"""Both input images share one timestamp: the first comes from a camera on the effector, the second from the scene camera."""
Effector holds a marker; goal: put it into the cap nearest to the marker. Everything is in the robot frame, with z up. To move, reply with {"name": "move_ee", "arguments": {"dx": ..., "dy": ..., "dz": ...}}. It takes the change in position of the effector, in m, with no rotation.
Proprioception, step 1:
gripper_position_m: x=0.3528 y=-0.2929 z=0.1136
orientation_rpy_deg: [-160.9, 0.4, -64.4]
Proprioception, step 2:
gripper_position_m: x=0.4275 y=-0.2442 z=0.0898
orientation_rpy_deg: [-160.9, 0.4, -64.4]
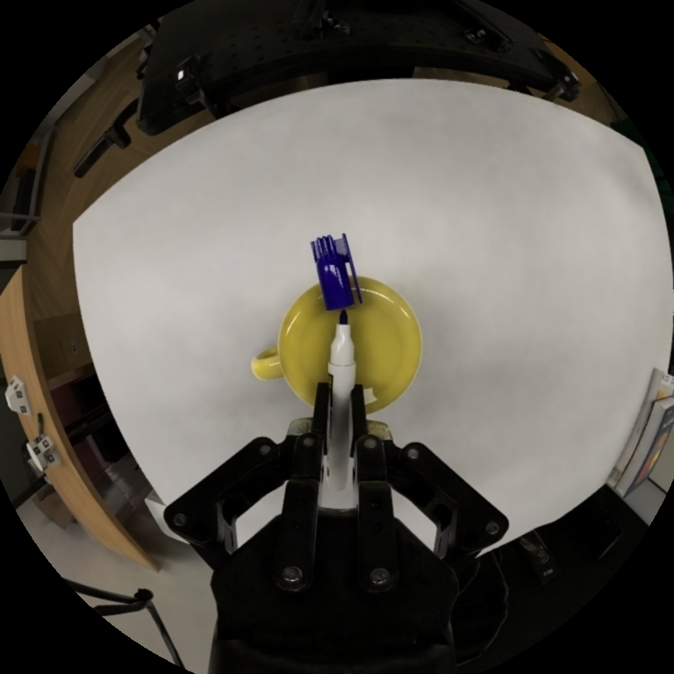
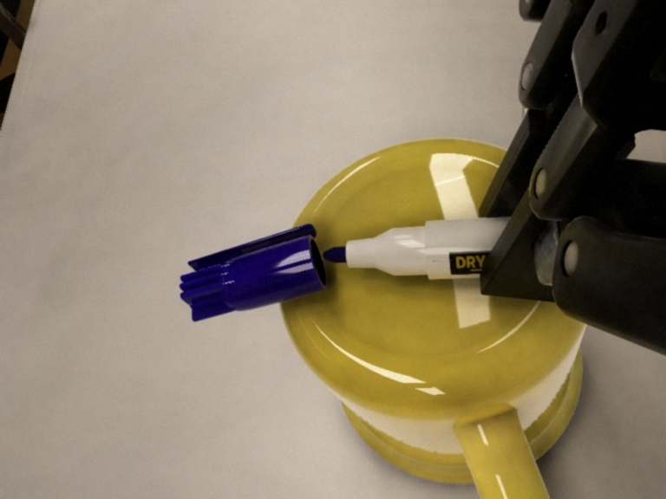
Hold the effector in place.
{"name": "move_ee", "arguments": {"dx": 0.0000, "dy": 0.0000, "dz": 0.0000}}
